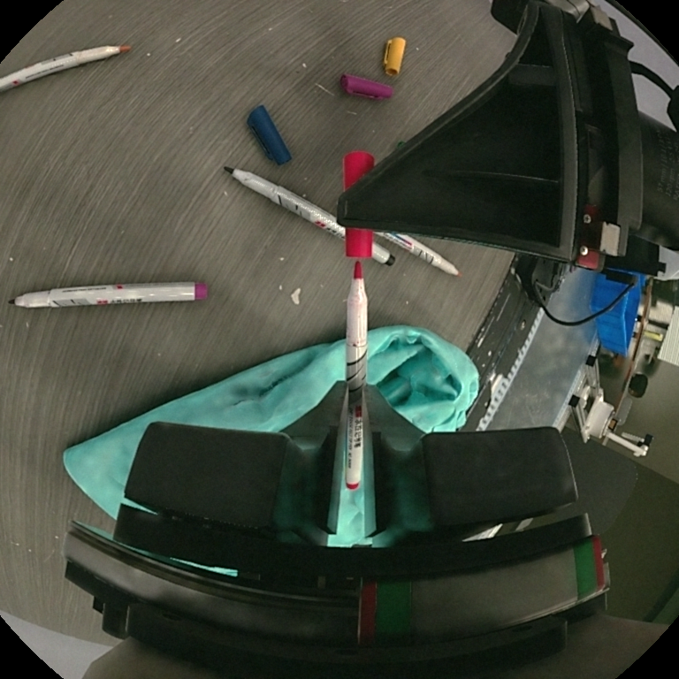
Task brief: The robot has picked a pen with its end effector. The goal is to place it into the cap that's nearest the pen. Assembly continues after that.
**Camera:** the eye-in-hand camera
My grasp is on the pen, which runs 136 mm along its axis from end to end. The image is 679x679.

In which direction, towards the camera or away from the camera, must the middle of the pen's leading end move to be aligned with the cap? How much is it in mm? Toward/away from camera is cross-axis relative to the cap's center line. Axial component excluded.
Hard to tell from this view: somewhere between 12.0 mm towards and 12.0 mm away. A closer look or another angle would help.

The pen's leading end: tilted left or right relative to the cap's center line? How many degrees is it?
0.2 degrees right

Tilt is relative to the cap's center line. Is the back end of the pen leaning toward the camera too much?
No

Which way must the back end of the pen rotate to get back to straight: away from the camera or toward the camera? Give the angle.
Toward the camera, 5.2°
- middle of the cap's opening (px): (358, 256)
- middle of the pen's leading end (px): (358, 260)
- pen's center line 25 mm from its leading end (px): (357, 318)
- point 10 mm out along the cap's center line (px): (358, 281)
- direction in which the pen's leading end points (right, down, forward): [0.00, -0.91, -0.42]
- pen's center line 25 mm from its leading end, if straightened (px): (357, 320)
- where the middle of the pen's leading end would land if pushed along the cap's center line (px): (358, 256)
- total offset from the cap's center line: 0.3 mm
